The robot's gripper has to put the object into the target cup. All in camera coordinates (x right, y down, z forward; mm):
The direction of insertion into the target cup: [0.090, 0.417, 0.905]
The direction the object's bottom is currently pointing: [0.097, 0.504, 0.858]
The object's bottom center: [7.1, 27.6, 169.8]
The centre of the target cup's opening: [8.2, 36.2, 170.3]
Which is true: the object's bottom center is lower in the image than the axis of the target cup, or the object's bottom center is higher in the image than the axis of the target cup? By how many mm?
higher, 7.6 mm
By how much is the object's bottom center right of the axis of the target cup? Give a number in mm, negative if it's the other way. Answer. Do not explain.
-0.7
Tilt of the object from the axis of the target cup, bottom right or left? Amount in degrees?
0 degrees
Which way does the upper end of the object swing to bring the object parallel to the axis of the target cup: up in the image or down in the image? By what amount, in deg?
down, 6 degrees
